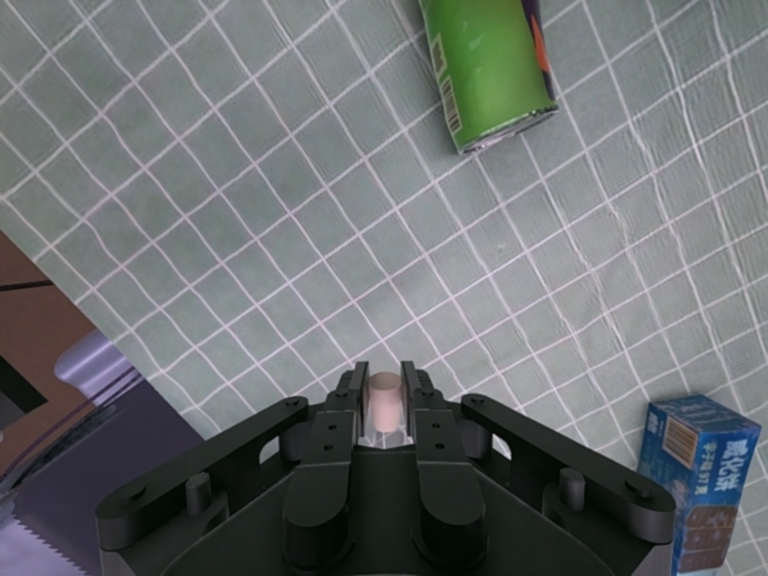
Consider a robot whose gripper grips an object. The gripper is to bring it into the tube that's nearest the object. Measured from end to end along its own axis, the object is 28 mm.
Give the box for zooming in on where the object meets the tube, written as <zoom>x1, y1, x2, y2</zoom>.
<zoom>340, 340, 450, 450</zoom>
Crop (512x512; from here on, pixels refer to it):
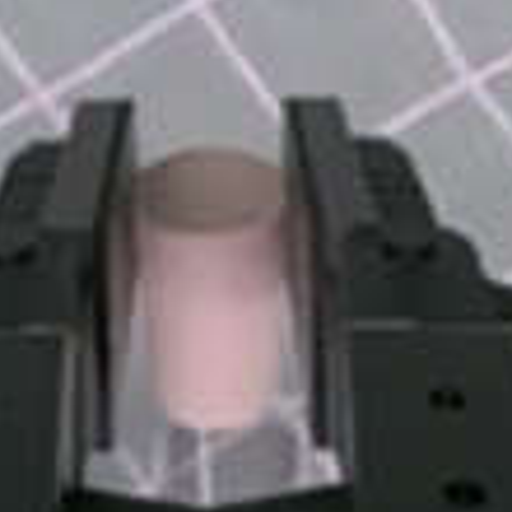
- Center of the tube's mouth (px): (230, 452)
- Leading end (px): (214, 386)
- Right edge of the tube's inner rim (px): (298, 450)
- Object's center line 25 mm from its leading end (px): (210, 208)
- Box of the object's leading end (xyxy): [151, 343, 277, 434]
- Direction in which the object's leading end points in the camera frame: [0.02, 0.97, 0.25]
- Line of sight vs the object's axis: 50 degrees
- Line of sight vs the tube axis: 46 degrees
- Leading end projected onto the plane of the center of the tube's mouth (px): (216, 453)
